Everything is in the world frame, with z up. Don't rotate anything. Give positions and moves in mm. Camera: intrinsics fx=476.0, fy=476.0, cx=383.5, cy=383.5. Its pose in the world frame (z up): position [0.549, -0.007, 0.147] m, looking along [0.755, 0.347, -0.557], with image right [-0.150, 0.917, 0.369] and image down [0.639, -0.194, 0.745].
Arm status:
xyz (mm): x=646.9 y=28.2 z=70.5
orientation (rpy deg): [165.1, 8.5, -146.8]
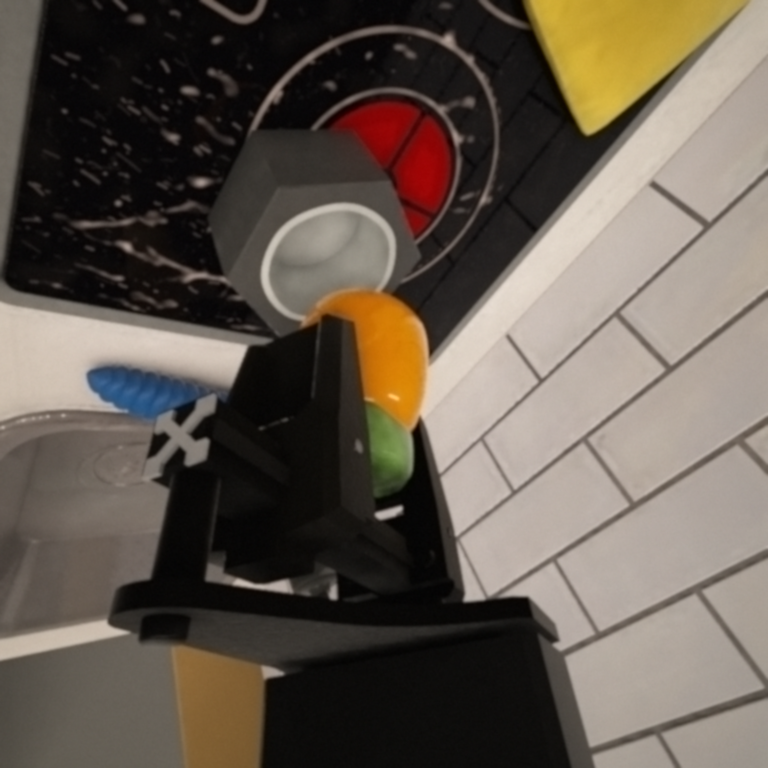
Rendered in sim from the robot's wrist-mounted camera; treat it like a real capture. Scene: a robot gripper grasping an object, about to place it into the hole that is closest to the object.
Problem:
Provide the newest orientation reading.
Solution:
[165.1, 8.5, -146.8]
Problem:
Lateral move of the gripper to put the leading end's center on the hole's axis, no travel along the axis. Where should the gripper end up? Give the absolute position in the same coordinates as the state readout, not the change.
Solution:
x=644.5 y=24.6 z=70.5
